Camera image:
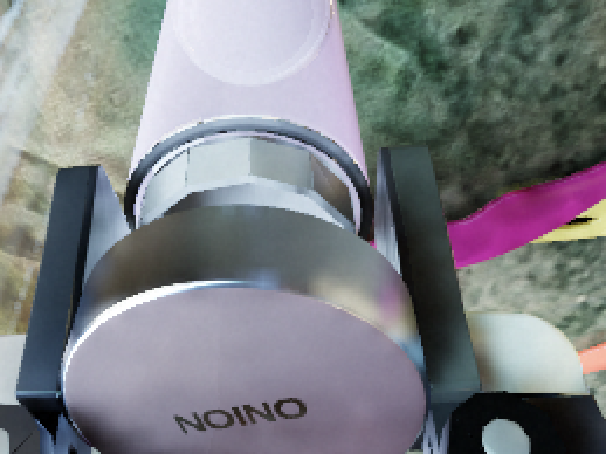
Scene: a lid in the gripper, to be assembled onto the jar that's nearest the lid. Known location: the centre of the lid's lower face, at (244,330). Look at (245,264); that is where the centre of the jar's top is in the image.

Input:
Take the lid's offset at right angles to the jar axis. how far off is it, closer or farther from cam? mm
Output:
closer, 9.4 mm
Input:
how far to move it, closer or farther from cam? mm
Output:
farther, 9.4 mm
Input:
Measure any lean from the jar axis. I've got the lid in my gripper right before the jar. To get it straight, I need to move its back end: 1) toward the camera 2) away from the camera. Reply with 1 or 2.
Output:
2
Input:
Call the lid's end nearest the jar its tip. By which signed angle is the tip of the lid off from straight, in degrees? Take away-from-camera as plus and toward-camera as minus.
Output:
+3°
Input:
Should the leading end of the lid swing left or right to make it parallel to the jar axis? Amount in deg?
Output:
1° left
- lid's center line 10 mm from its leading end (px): (241,394)
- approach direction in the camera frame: [0.06, -0.67, 0.74]
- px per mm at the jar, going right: 6.1
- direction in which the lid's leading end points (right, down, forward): [0.08, -0.64, 0.77]
